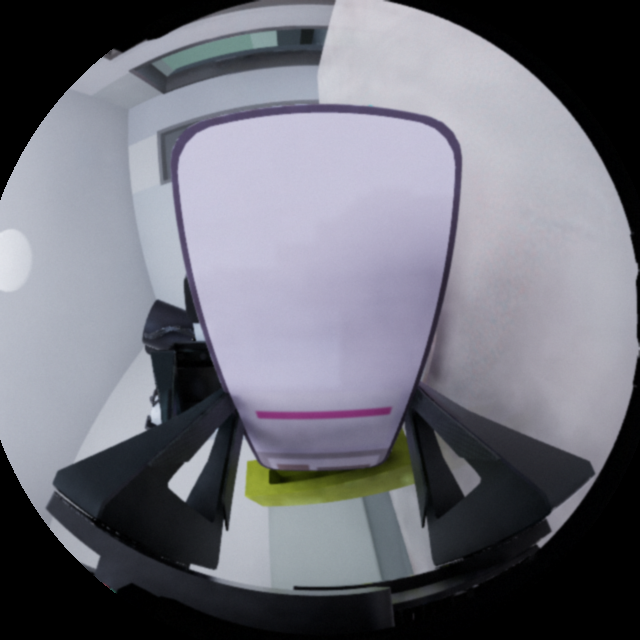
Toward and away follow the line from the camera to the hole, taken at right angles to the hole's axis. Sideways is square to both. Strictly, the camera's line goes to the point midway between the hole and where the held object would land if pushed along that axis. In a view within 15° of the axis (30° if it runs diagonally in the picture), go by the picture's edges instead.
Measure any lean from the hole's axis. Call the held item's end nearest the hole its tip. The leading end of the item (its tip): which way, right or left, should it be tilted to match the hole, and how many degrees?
Right, 13°

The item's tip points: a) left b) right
a

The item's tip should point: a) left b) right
b

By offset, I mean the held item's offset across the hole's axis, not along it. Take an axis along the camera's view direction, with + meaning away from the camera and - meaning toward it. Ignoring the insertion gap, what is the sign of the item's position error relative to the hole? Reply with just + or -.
-

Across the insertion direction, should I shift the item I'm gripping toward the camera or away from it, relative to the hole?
I should shift it away from the camera.

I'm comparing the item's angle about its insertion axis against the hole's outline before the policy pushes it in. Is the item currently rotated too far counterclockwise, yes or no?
No.

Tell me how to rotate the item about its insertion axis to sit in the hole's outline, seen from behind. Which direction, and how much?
Counterclockwise, 6 degrees
